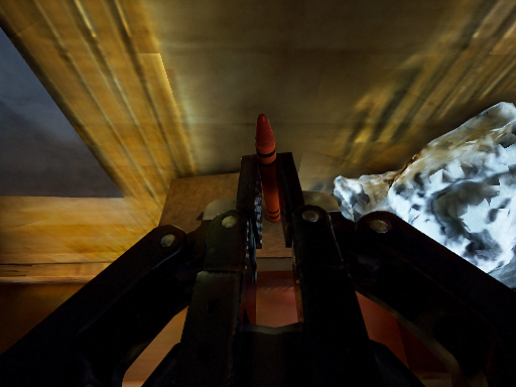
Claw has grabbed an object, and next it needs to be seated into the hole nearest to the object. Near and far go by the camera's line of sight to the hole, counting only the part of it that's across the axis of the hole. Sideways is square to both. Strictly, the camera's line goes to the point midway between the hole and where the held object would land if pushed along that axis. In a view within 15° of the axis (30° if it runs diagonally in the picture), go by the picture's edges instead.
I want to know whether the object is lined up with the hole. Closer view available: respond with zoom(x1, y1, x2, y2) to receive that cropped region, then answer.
zoom(220, 150, 330, 260)
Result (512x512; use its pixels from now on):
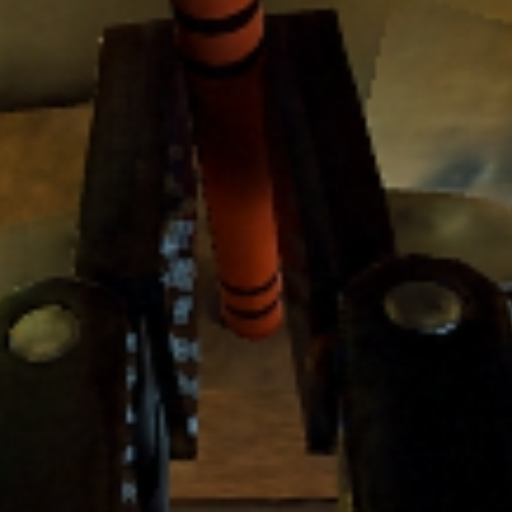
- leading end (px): (253, 316)
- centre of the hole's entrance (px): (232, 296)
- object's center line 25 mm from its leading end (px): (242, 227)
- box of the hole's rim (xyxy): [199, 266, 265, 327]
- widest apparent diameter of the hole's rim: 68 px
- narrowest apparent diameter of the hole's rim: 59 px
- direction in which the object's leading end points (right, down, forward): [0.10, 0.50, 0.86]
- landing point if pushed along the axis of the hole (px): (256, 322)
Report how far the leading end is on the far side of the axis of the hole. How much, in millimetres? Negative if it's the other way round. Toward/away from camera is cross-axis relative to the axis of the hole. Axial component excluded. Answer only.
-5.3
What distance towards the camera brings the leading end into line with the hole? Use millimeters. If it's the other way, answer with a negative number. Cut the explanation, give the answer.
-5.3
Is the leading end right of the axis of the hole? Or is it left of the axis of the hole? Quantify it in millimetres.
1.1 mm right
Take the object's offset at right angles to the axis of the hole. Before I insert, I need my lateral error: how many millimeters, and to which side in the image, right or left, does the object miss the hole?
1.1 mm, right
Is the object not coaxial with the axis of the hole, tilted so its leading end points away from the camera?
yes
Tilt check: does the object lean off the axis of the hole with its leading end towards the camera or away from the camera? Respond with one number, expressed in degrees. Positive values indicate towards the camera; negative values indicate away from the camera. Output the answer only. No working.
-5
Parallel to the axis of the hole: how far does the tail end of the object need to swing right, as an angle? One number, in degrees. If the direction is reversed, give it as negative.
-9
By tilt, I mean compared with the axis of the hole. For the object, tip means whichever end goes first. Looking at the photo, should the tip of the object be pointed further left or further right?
It should be pointed further right.
